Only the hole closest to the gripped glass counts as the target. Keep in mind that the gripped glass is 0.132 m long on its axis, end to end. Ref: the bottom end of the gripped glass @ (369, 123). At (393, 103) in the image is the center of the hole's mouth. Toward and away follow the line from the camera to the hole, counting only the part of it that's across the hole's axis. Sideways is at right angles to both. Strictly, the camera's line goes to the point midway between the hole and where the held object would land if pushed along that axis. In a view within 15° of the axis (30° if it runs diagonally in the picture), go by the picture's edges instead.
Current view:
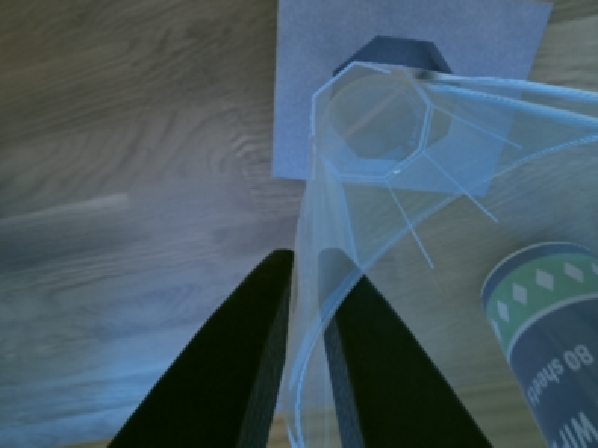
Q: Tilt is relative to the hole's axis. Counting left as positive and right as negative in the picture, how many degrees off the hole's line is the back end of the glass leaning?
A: -8°
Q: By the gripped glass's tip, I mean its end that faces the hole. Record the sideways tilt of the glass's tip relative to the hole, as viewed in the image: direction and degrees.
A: Left, 8°
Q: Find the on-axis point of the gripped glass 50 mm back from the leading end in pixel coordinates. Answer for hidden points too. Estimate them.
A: (400, 162)
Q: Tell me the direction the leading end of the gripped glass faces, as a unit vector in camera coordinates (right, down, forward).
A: [-0.13, -0.37, 0.92]
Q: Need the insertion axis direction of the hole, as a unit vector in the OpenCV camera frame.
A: [-0.01, -0.44, 0.90]
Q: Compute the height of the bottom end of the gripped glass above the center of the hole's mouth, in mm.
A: 11.7 mm
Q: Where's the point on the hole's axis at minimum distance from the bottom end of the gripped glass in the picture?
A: (396, 111)
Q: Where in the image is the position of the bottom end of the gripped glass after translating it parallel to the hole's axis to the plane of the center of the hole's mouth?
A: (367, 115)
